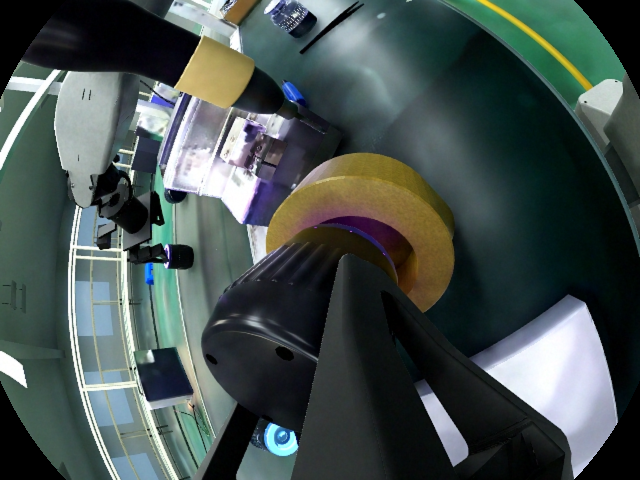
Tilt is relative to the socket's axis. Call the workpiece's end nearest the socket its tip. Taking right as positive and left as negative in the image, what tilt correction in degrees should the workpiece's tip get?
-5.3°

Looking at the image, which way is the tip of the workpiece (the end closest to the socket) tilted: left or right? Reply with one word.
right

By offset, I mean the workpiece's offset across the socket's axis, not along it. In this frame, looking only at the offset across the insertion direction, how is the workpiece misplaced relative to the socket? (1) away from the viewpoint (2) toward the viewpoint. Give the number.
1

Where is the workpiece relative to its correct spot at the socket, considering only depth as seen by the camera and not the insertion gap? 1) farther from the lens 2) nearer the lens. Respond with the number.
1

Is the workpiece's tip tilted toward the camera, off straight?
No.

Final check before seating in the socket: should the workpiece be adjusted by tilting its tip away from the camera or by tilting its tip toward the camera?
It should be adjusted by tilting its tip 12.4° toward the camera.

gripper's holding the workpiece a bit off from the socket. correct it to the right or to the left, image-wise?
to the right

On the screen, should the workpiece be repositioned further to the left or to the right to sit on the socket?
It should be repositioned further to the right.

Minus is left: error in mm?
-8.0 mm
